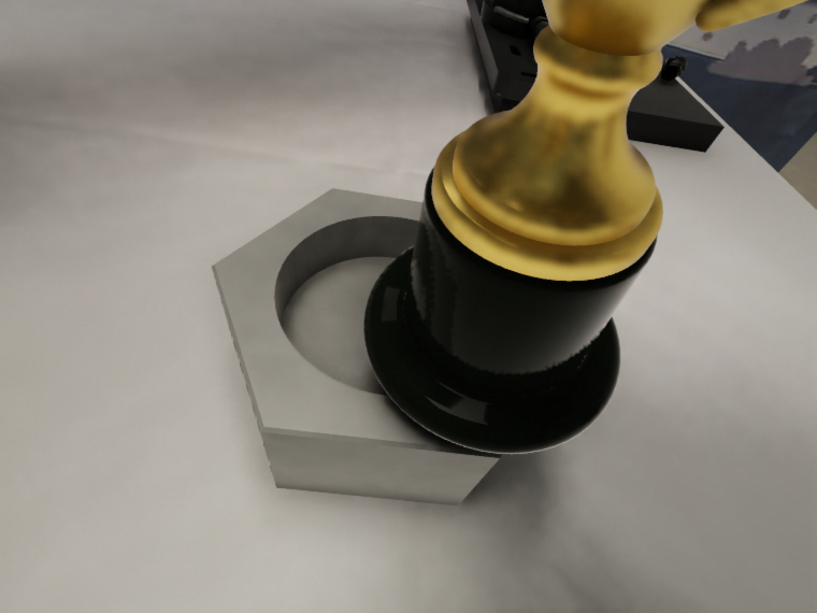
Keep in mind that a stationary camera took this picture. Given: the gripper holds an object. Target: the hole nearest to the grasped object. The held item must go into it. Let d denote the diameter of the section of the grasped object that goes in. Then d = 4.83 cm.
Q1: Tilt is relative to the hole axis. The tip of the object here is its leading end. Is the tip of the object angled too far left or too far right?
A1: Too far right
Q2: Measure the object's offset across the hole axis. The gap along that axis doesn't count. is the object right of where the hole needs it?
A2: yes
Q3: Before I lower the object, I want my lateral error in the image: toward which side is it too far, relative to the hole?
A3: The right.
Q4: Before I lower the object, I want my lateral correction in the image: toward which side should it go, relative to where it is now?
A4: The left.
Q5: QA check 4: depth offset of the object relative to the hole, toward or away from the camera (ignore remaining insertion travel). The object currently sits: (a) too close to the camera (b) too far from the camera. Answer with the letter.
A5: a
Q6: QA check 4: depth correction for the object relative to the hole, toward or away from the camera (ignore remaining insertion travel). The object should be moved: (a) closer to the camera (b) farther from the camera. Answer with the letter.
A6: b
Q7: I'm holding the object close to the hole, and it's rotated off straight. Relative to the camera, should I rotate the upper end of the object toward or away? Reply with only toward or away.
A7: away
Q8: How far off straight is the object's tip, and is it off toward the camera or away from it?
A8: 5.8°, away from the camera
